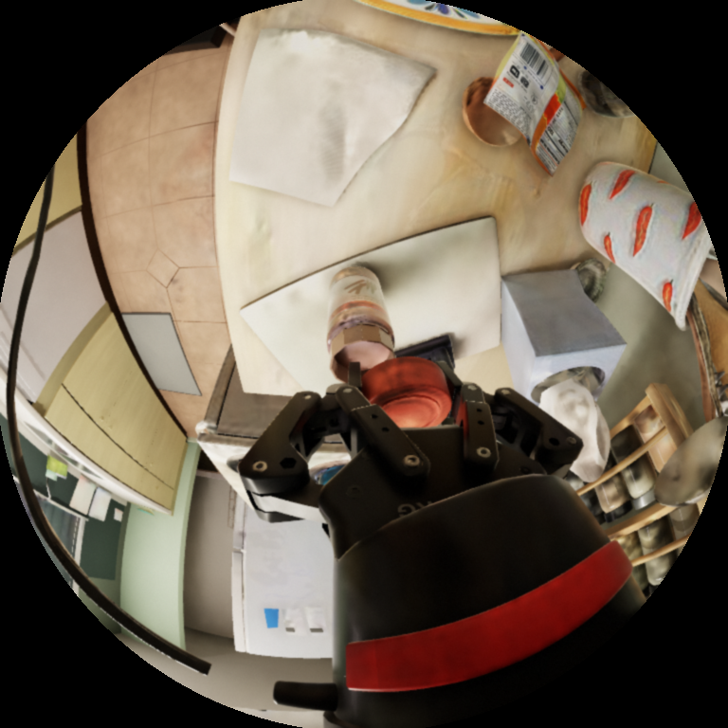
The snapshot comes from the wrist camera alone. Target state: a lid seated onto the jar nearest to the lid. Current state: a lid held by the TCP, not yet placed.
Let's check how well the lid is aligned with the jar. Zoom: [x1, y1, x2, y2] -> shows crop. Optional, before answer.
[300, 290, 500, 490]
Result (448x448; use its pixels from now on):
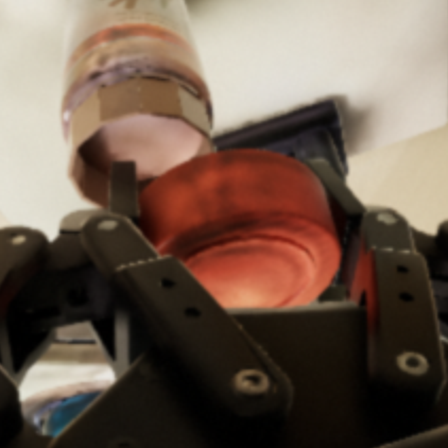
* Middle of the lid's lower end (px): (228, 221)
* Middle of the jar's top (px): (143, 169)
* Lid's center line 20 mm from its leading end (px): (240, 282)
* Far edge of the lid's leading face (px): (232, 276)
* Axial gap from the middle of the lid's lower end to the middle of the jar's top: 30.8 mm
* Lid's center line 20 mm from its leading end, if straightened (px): (242, 283)
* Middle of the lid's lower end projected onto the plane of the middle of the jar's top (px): (210, 144)
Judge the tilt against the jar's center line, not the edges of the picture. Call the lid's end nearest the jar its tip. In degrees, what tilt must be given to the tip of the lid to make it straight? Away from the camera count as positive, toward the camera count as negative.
-1.6°
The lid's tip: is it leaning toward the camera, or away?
away
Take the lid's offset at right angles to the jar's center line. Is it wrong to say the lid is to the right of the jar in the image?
No
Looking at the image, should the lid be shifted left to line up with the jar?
Yes
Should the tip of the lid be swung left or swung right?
It should be swung left.
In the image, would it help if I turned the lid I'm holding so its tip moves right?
No
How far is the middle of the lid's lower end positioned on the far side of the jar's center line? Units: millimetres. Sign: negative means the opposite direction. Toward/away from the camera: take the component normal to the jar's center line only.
-5.8
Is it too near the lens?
Yes
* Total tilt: 2.2°
